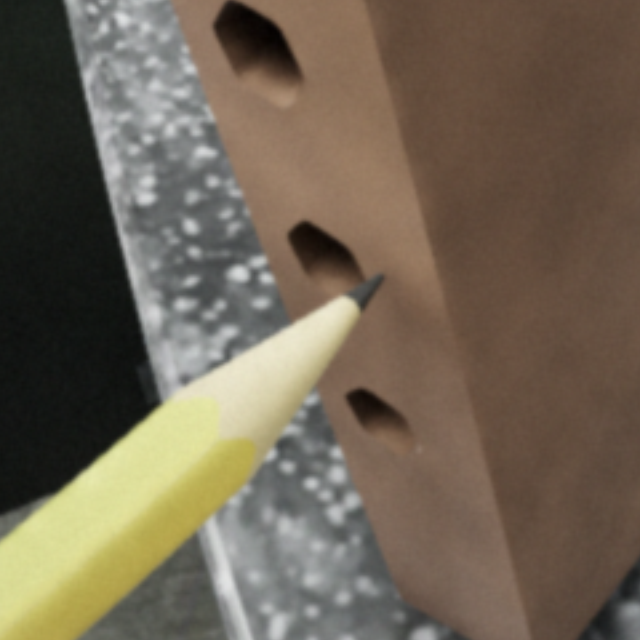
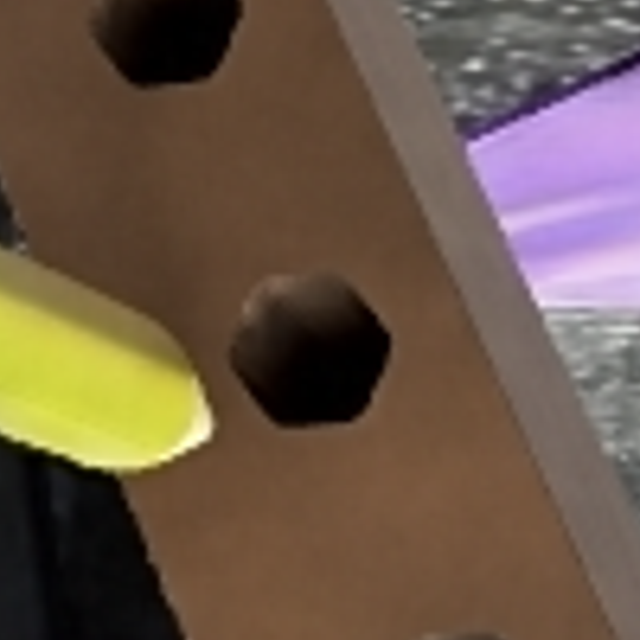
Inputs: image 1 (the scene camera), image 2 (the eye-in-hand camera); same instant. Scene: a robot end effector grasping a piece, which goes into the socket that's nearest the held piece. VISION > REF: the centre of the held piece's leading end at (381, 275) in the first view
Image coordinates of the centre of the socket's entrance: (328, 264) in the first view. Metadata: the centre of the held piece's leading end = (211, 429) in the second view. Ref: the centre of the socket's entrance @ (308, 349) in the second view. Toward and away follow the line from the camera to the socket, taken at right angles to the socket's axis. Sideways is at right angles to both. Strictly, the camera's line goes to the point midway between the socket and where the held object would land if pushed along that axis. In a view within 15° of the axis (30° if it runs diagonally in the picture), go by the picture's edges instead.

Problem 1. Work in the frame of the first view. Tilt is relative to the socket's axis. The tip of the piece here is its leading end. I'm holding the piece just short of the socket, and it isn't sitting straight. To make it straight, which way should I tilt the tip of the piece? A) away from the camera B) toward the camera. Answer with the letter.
B
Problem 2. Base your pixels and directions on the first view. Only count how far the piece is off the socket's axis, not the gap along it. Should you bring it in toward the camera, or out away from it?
Out away from it
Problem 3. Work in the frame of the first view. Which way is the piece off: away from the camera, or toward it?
toward
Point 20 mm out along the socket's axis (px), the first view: (122, 448)
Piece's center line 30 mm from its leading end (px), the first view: (48, 581)
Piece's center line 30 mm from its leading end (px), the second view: (44, 358)
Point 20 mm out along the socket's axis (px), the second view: (221, 261)
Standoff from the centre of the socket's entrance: 0.3 mm
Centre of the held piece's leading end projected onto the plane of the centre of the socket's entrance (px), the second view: (213, 430)
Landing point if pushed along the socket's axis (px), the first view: (384, 272)
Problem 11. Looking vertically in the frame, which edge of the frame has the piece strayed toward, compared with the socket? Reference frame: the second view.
The bottom edge
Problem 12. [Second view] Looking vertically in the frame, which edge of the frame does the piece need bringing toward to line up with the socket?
The top edge
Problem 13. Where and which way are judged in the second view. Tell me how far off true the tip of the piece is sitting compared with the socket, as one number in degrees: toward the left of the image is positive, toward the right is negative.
-2°
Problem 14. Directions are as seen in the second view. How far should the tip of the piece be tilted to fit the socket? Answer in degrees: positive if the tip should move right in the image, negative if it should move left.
-2°
